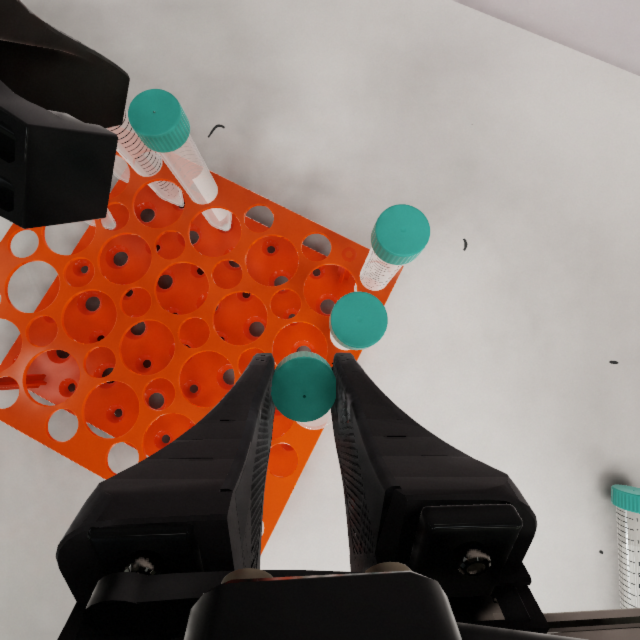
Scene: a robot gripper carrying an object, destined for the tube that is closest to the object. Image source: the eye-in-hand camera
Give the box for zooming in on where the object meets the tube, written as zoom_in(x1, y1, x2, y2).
zoom_in(220, 280, 390, 450)
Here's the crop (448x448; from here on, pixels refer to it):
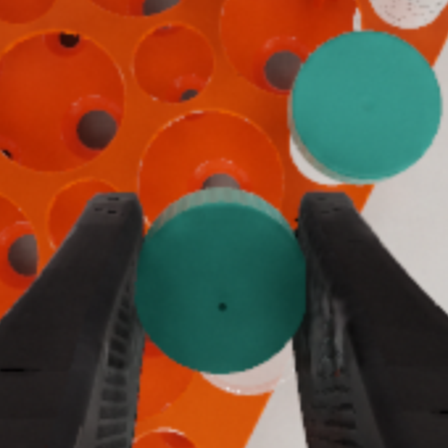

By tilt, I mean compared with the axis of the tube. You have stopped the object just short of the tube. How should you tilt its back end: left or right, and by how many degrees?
Left, 4°

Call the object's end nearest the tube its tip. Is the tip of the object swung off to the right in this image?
No.

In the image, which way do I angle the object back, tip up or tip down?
Tip down

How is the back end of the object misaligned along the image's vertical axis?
Tilted down

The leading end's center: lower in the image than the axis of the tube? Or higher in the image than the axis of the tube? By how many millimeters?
8 mm higher

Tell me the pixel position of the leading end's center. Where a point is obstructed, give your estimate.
(220, 269)

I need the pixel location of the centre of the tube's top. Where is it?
(247, 330)

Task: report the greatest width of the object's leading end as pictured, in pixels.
166

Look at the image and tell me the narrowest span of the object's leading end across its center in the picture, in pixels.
162

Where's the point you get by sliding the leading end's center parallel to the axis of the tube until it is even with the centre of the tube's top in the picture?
(221, 267)
